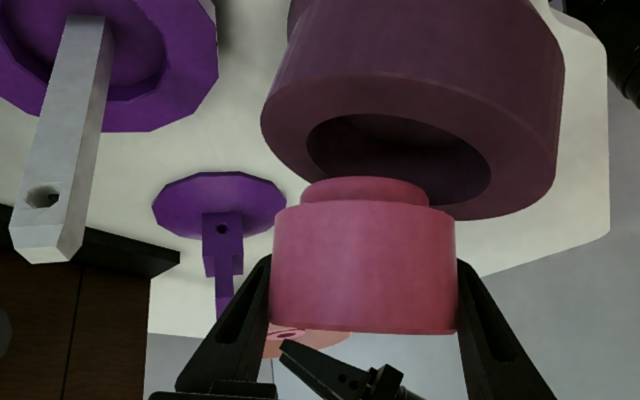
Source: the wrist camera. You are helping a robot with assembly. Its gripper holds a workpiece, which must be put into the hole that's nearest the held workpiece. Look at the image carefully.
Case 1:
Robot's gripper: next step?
Tilt the workpiece's rear end 13 degrees left and 5 degrees to the near side, pivoting on its leading end. Shift the workpiece 9 mm right and 11 mm to the near side. Then push it straight in.
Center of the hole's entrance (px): (393, 167)
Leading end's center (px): (363, 195)
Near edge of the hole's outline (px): (409, 118)
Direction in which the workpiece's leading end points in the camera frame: [0.05, -0.96, 0.27]
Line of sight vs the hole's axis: 64 degrees
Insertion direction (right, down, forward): [0.28, -0.90, 0.32]
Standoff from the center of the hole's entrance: 11 mm
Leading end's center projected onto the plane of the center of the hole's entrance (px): (369, 172)
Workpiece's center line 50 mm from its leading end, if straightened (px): (332, 307)
